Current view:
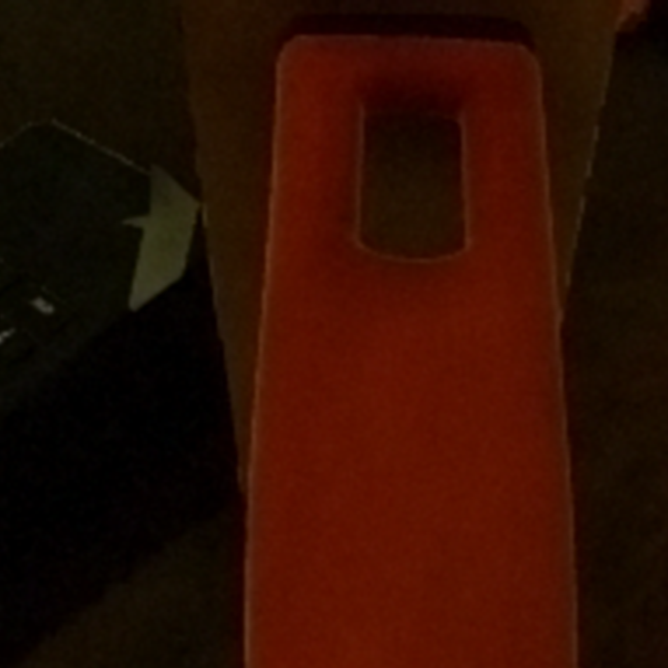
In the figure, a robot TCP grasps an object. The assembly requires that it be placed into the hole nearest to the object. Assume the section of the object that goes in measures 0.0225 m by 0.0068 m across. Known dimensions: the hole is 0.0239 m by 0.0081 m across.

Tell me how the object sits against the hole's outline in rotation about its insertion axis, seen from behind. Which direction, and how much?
Clockwise, 2 degrees

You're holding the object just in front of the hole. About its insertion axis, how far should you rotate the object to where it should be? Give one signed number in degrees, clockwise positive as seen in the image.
-2°

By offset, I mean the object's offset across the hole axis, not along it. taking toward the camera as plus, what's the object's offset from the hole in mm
+4 mm

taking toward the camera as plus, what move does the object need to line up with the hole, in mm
-4 mm
